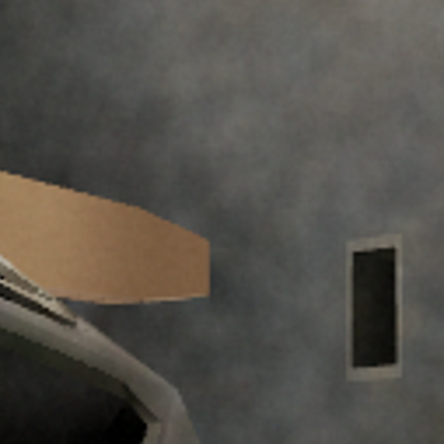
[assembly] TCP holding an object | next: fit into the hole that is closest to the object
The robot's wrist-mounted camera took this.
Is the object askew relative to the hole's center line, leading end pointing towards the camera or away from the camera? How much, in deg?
towards, 1°
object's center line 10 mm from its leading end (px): (66, 244)
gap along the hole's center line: 12.9 mm
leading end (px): (194, 270)
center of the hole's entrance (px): (373, 307)
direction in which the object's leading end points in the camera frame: [0.75, 0.25, 0.62]

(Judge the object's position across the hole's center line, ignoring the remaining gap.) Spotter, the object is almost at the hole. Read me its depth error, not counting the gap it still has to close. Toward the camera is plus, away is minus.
-2.9 mm

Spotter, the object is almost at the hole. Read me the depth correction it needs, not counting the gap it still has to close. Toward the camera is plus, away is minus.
+2.9 mm
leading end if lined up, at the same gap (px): (228, 277)
